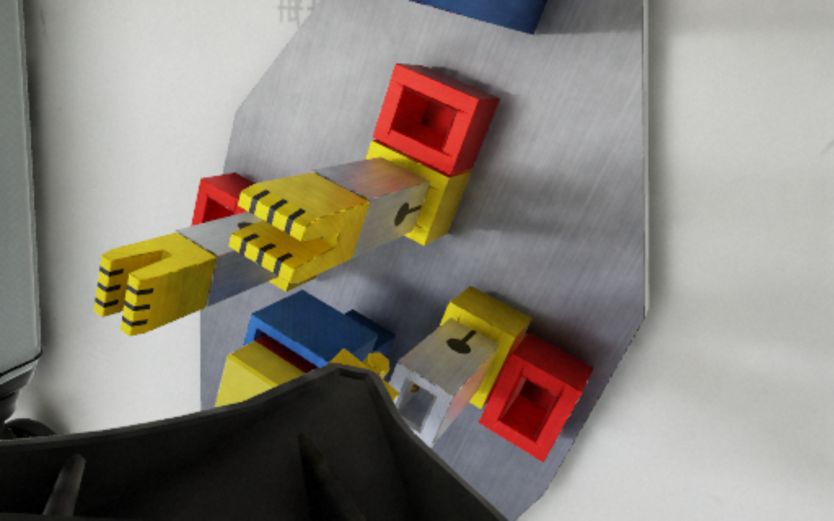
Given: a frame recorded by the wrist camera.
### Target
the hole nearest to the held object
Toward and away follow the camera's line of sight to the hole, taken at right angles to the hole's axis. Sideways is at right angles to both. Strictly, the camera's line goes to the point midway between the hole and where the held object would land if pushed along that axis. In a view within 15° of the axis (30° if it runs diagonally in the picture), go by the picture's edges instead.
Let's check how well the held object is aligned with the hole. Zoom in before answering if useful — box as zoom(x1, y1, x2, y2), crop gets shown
zoom(290, 280, 480, 470)
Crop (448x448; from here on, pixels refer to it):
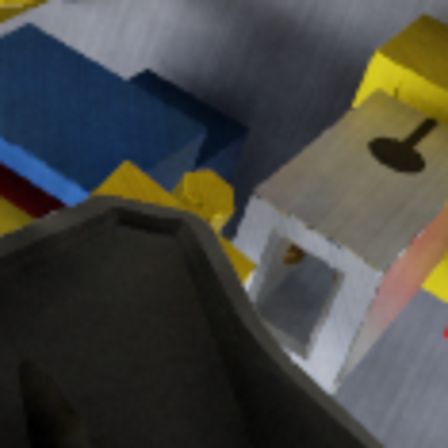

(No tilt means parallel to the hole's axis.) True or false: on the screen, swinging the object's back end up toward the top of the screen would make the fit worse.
False

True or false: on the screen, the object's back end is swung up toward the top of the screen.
False

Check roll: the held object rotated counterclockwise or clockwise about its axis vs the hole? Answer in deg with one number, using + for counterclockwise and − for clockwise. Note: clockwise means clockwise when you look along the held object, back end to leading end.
-14

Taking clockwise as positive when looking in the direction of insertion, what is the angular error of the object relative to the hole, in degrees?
14°

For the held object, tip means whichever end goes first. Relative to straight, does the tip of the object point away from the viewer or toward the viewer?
away

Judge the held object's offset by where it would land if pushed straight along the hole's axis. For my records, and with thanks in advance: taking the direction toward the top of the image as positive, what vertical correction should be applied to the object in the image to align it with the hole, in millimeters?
-16.8 mm

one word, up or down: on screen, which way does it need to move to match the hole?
down

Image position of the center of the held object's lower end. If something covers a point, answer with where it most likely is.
[197, 208]

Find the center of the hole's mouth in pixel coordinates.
[290, 295]

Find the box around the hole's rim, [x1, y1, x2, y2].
[241, 234, 341, 356]

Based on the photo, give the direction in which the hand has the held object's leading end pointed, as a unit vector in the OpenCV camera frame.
[0.27, -0.24, 0.93]

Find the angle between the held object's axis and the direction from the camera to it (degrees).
31

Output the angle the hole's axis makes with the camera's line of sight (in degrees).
38

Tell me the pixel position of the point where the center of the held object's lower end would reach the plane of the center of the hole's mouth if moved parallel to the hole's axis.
[210, 198]

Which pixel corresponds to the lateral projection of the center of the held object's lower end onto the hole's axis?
[278, 307]

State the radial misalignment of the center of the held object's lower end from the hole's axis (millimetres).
16.8
